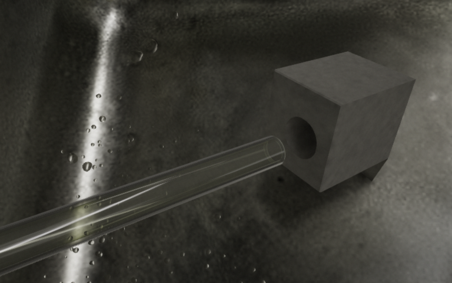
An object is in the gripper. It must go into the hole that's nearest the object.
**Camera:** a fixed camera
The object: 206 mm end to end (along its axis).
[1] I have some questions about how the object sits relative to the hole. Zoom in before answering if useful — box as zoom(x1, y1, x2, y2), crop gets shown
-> zoom(200, 60, 370, 230)
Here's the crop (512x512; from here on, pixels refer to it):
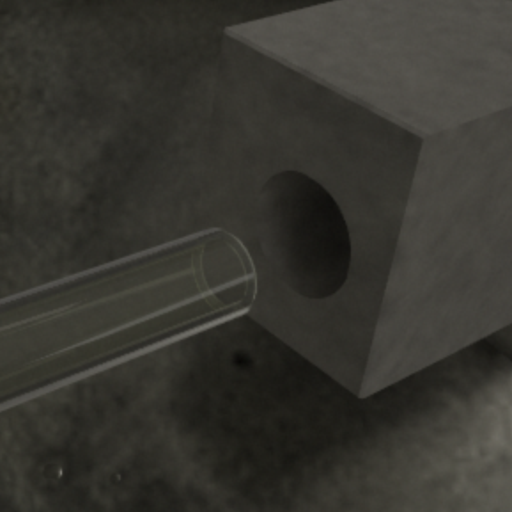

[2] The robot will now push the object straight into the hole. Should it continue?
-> Yes. It's lined up and straight, so push it straight in.
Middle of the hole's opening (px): (301,235)
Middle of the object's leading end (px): (226,271)
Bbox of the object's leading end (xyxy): [196, 226, 258, 315]
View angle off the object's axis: 51°
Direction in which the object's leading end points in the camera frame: [0.80, -0.26, 0.54]
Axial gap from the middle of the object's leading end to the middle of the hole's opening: 13.7 mm
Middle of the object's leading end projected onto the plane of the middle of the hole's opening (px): (312,237)
